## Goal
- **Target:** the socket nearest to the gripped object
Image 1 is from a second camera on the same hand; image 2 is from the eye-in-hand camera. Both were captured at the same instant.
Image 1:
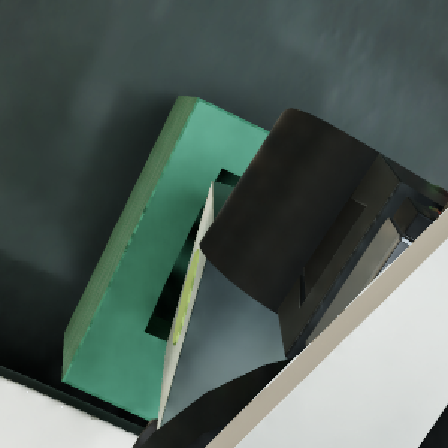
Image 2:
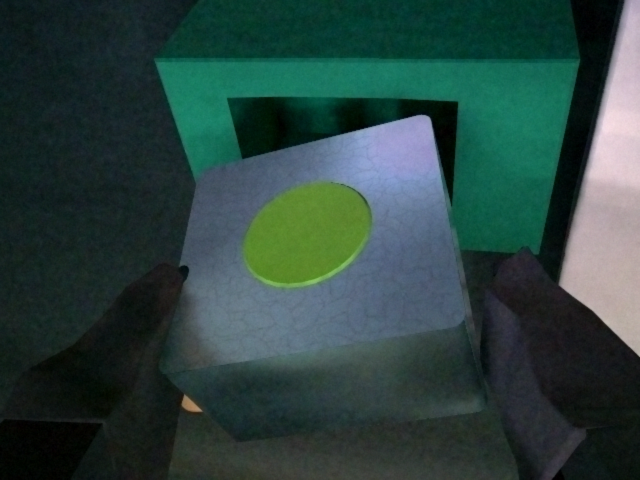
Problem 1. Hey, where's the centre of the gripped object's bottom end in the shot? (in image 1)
(238, 277)

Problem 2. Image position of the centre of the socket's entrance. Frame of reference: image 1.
(229, 270)

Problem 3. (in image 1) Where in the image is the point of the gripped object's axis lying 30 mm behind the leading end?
(243, 335)

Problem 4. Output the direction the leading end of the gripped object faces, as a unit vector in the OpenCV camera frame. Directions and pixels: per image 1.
[0.01, -0.11, 0.99]

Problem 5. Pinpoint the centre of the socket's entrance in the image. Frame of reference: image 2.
(343, 154)

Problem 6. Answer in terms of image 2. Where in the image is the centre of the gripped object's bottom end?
(329, 189)

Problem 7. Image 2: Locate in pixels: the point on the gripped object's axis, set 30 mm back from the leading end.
(329, 344)

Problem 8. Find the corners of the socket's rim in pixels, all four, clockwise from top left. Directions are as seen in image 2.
(226, 95), (458, 99), (451, 209), (252, 197)

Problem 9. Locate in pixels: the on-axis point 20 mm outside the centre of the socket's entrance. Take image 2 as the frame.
(320, 233)

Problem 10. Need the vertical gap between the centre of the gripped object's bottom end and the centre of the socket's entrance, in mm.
10 mm

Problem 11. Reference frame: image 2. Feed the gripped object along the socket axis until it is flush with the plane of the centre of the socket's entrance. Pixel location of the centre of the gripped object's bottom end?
(340, 154)

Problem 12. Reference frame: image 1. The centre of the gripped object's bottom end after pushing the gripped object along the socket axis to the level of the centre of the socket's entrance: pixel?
(230, 268)

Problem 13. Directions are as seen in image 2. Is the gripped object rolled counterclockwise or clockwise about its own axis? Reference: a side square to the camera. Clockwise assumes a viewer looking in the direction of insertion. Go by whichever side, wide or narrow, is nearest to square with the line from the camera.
Counterclockwise

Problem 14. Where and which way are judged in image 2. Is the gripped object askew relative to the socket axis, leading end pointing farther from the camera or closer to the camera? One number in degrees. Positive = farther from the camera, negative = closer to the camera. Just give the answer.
0

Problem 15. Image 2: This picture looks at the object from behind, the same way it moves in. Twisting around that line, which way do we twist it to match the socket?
Clockwise.

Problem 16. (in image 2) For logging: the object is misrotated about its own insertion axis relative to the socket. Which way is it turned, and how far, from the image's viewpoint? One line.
counterclockwise 11 degrees

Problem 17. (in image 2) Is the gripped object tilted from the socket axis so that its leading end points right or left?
Left

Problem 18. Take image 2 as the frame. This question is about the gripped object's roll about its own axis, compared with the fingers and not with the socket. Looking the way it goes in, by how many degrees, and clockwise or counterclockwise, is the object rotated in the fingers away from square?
It's rotated 16° counterclockwise away from square.

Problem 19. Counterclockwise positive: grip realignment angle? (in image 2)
-16°
